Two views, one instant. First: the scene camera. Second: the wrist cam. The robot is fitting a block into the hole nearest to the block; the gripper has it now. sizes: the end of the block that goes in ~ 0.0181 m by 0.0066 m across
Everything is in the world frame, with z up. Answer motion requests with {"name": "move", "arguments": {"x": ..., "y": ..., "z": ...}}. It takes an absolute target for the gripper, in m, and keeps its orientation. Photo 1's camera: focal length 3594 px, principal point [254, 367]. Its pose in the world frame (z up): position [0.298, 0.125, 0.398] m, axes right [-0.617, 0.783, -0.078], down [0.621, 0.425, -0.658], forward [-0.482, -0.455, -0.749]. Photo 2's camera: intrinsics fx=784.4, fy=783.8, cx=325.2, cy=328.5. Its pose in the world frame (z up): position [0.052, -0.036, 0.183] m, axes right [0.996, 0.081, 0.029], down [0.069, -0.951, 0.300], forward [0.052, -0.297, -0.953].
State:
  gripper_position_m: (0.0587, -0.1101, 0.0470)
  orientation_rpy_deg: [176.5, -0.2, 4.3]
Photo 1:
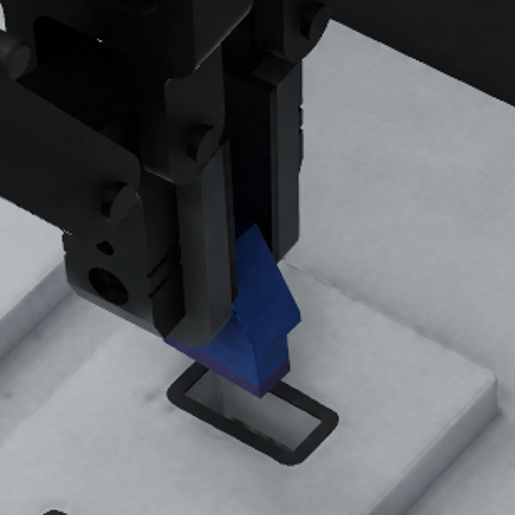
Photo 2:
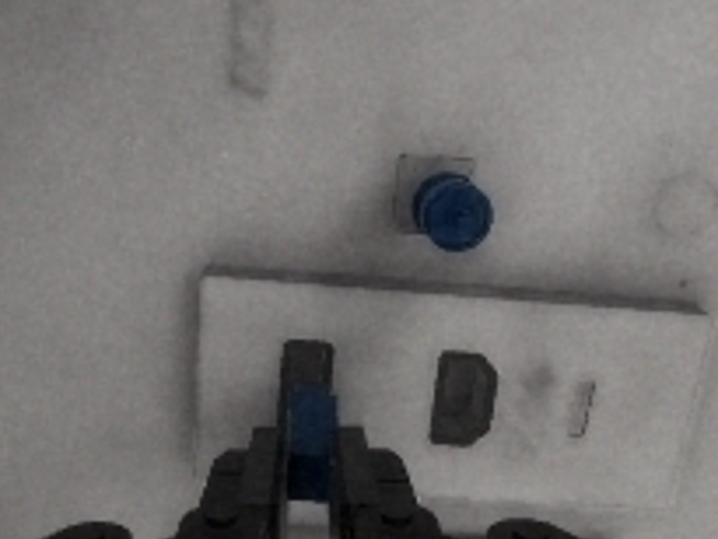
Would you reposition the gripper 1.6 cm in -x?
{"name": "move", "arguments": {"x": 0.0427, "y": -0.1101, "z": 0.0470}}
